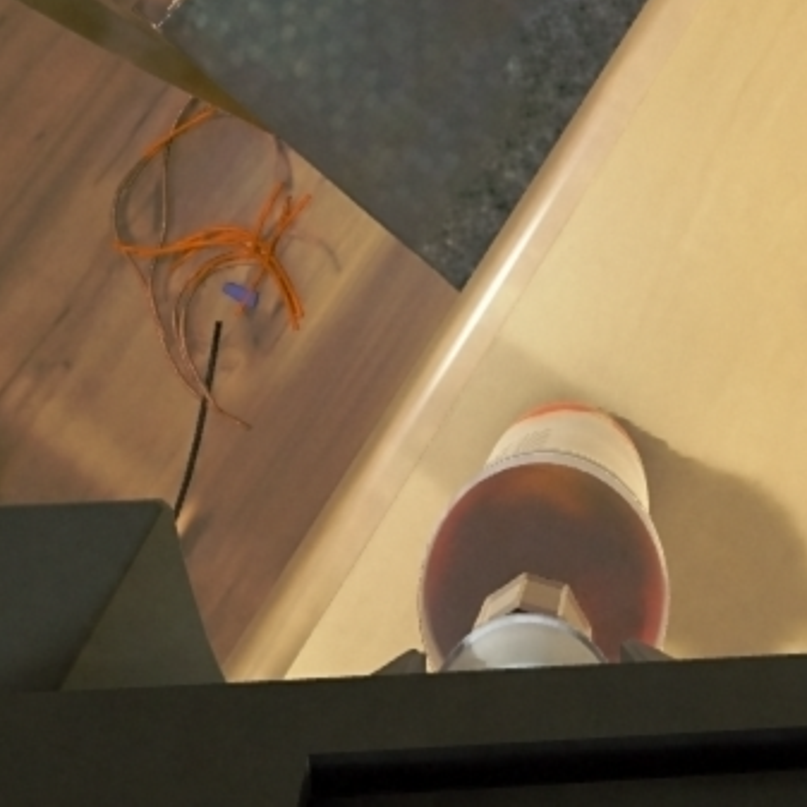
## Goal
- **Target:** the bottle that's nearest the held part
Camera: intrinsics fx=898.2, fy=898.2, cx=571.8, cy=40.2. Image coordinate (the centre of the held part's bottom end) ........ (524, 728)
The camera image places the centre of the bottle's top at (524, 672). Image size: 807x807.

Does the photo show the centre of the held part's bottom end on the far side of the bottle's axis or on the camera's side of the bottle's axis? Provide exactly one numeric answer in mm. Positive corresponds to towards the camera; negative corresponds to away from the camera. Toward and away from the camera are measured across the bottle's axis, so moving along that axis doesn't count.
7.4
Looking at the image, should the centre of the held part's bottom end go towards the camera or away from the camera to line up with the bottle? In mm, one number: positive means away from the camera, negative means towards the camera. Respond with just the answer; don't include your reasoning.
7.4
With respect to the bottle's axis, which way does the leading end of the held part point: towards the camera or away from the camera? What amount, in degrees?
Away, 3.0°
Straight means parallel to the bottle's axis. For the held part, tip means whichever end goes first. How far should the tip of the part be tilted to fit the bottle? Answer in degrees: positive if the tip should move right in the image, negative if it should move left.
+5.0°
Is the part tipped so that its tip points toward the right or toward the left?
Its tip points toward the left.
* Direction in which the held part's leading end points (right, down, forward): [-0.05, 0.32, 0.95]
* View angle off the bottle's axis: 19.0°
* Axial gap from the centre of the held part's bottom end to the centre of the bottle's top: 42.9 mm
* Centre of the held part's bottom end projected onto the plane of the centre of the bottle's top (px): (544, 634)
